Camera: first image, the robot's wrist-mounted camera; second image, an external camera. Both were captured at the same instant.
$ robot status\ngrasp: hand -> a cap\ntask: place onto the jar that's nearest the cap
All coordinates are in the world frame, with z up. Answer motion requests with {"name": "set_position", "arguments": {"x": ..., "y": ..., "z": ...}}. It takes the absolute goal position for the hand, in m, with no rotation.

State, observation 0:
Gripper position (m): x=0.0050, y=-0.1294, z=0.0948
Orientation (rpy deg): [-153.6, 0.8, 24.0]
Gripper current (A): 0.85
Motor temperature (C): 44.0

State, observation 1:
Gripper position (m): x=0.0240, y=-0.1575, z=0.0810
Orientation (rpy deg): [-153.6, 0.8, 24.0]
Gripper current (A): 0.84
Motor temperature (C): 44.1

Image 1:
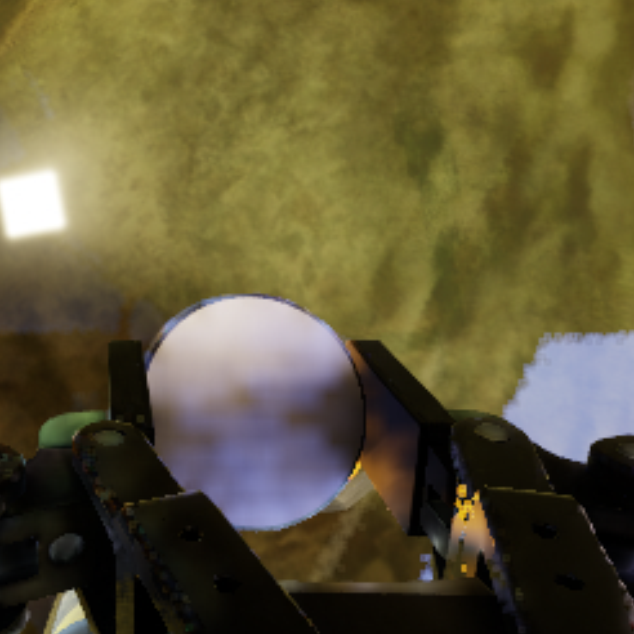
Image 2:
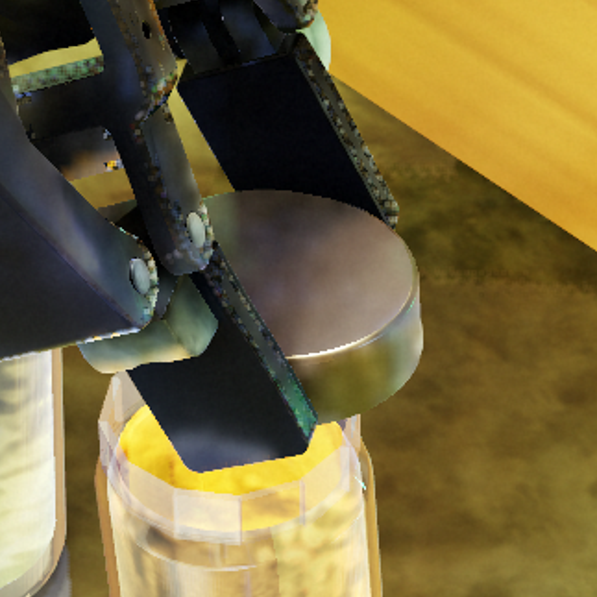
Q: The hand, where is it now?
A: x=0.0240, y=-0.1575, z=0.0810
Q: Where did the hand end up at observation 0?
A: x=0.0050, y=-0.1294, z=0.0948
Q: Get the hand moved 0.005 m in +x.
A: {"name": "set_position", "arguments": {"x": 0.0290, "y": -0.1575, "z": 0.0810}}
